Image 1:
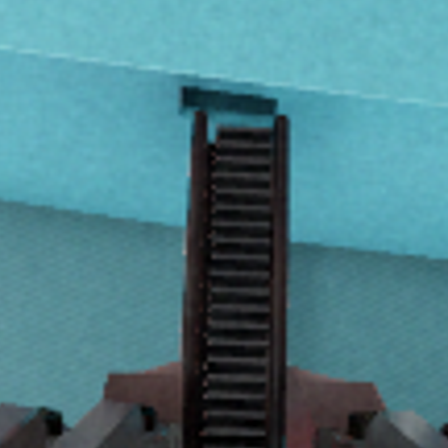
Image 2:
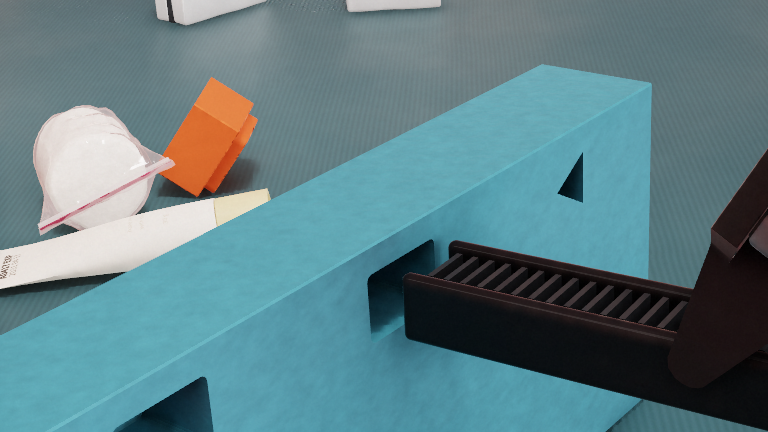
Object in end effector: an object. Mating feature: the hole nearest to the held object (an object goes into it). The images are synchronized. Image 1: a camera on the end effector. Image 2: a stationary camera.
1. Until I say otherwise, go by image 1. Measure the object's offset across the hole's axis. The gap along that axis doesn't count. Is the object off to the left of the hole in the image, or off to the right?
It's off to the right.
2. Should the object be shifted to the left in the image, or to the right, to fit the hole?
It should be shifted to the left.
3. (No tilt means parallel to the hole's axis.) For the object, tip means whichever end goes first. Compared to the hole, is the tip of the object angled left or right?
Left.
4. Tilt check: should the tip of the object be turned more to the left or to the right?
right
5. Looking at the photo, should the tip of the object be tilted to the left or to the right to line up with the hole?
To the right.
